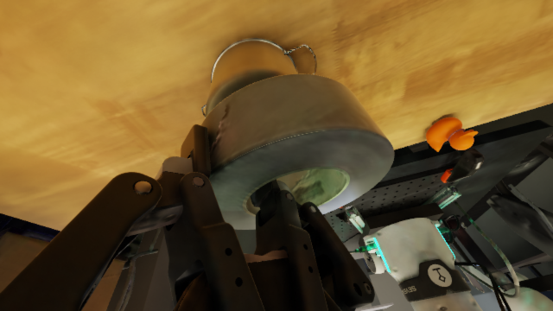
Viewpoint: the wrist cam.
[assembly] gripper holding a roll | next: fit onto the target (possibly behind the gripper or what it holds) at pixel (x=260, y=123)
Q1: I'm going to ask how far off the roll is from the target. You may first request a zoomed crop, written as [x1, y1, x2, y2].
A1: [130, 0, 410, 280]
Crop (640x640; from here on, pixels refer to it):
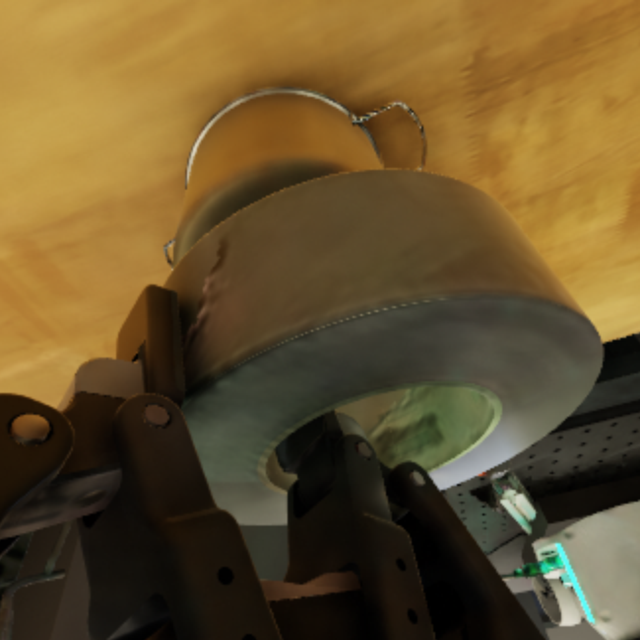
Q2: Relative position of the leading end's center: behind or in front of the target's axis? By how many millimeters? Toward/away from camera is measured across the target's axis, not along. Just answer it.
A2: 19 mm behind
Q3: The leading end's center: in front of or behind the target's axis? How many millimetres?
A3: 19 mm behind
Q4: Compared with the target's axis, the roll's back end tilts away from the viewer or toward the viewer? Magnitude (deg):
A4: 8° away
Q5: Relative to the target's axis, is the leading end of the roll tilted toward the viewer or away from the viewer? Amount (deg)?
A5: 8° toward
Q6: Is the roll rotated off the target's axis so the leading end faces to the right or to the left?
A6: Left
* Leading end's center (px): [347, 339]
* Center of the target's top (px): [298, 282]
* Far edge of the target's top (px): [315, 360]
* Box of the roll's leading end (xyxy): [150, 166, 528, 428]
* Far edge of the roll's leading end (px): [355, 421]
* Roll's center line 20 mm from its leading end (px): [360, 382]
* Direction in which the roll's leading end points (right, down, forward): [-0.22, -0.79, 0.57]
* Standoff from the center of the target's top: 16 mm
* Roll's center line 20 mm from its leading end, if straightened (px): [356, 379]
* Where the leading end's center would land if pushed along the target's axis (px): [342, 312]
